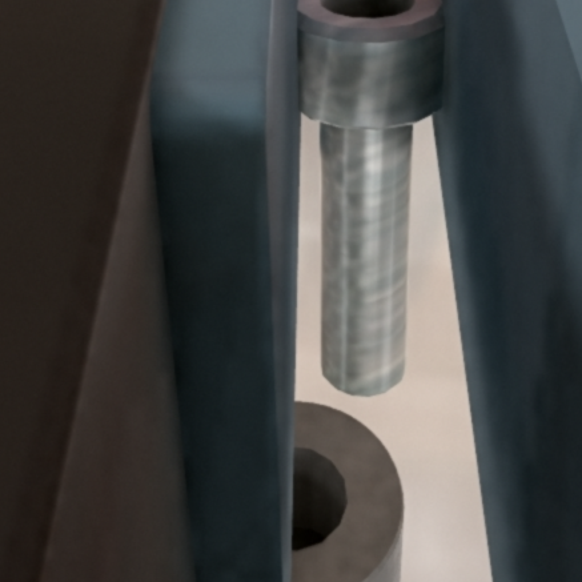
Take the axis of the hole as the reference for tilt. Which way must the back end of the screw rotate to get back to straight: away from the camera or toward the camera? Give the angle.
Toward the camera, 15°
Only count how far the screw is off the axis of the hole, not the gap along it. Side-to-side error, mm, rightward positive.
5.0 mm
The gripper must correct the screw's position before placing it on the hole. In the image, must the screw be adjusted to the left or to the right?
To the left
